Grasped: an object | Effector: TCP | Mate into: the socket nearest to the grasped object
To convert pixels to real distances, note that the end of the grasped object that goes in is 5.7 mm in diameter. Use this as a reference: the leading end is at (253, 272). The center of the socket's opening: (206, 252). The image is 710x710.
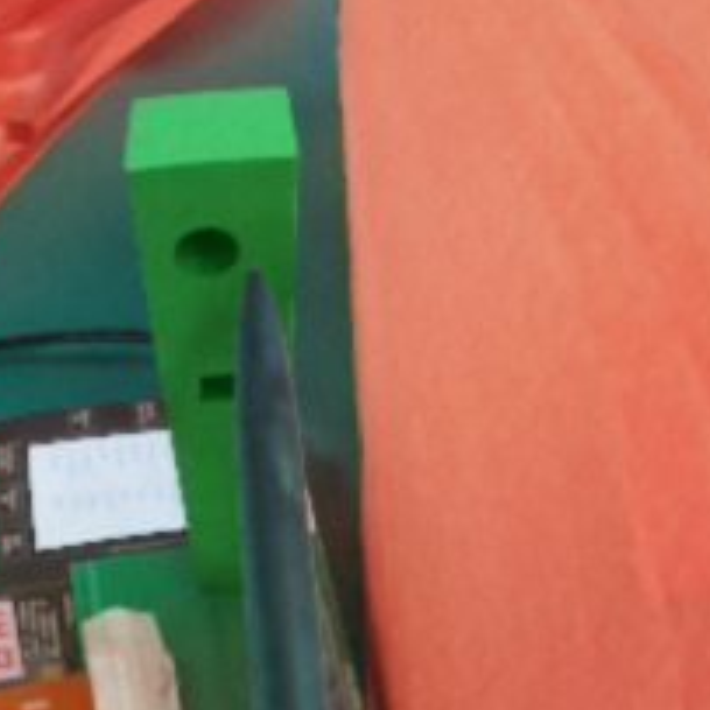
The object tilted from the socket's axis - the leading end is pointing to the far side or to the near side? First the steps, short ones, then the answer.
If it were straight, the object would be seen about 38° from end-on
It's seen about 41° from end-on
Its tail end leans 41 - 38 = 3° to the far side, so its leading end points to the near side
=> Near side
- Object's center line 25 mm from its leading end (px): (265, 421)
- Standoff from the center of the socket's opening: 6.4 mm
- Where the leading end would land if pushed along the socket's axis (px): (251, 244)
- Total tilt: 3 degrees
